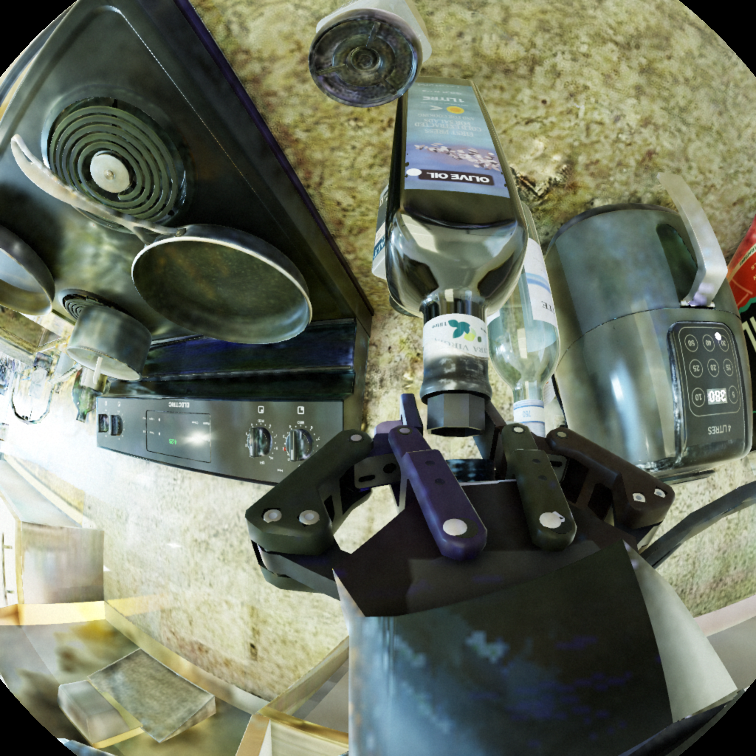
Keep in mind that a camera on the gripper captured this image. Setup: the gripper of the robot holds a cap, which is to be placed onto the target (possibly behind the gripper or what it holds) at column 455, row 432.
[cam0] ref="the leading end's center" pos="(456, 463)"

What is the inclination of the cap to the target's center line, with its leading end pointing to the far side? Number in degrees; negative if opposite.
0.7

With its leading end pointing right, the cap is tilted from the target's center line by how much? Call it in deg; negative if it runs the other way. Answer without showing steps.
-3.5

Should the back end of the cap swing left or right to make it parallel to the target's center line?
Left

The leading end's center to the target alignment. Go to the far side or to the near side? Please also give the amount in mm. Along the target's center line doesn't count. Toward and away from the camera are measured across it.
Unclear from this view: somewhere between 3.0 mm to the far side and 14.0 mm to the far side. A closer look or another angle would help.

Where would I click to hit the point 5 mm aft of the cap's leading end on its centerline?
(456, 475)

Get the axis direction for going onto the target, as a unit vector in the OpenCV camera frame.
[0.08, -0.94, 0.34]

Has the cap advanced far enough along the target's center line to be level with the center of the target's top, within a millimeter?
No

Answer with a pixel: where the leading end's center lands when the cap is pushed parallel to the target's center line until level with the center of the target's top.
(457, 429)

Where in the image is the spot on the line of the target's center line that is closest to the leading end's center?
(454, 464)

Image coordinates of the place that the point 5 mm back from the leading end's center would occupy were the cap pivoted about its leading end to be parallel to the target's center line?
(455, 475)
